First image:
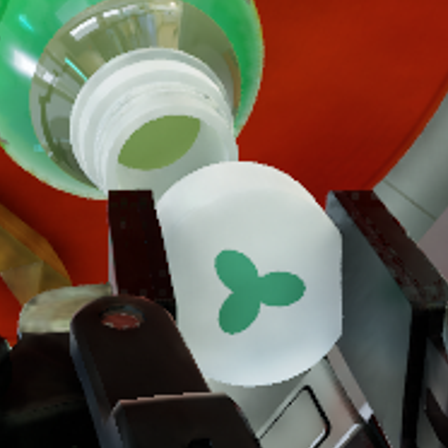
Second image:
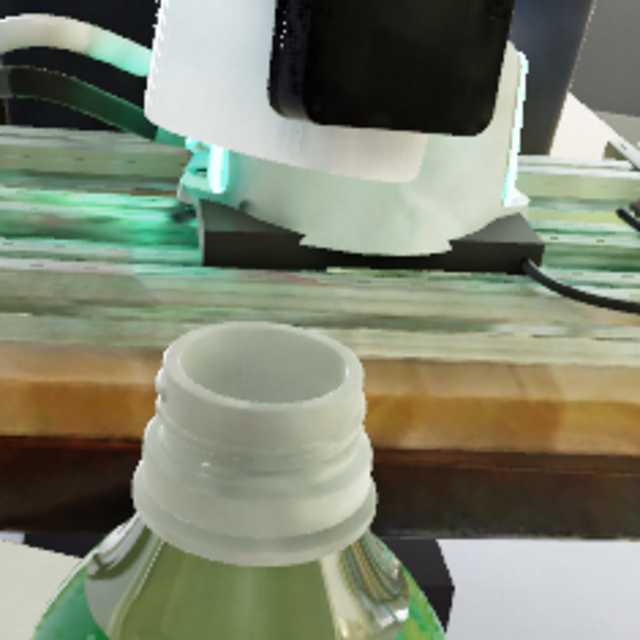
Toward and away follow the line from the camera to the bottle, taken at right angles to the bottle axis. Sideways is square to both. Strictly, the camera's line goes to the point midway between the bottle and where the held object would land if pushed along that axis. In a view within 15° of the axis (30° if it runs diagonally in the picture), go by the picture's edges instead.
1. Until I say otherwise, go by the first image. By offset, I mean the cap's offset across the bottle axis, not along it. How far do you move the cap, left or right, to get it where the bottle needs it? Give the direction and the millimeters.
2.9 mm left
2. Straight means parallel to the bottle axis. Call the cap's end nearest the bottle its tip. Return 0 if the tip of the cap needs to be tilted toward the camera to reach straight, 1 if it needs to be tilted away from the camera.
0
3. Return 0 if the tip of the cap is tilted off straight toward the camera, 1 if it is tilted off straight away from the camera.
1
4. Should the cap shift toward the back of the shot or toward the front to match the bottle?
Toward the front
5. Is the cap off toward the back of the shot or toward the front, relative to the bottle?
Toward the back
